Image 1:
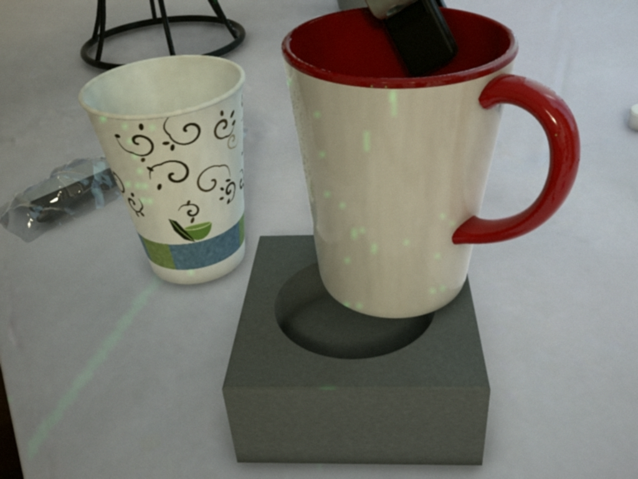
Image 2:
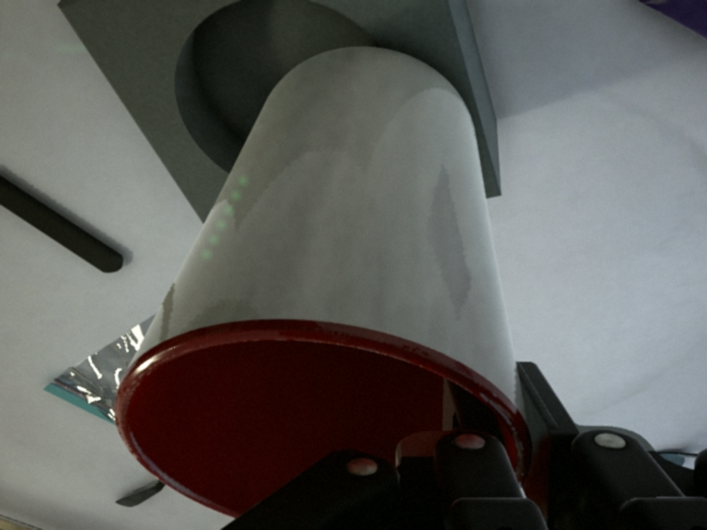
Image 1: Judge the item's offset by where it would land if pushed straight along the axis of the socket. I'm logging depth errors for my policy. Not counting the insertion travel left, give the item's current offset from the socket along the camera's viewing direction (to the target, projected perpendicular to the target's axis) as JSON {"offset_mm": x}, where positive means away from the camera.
{"offset_mm": 19.6}
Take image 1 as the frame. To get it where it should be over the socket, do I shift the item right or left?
left
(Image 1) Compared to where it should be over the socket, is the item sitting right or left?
right
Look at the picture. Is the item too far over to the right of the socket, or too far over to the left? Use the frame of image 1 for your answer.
right
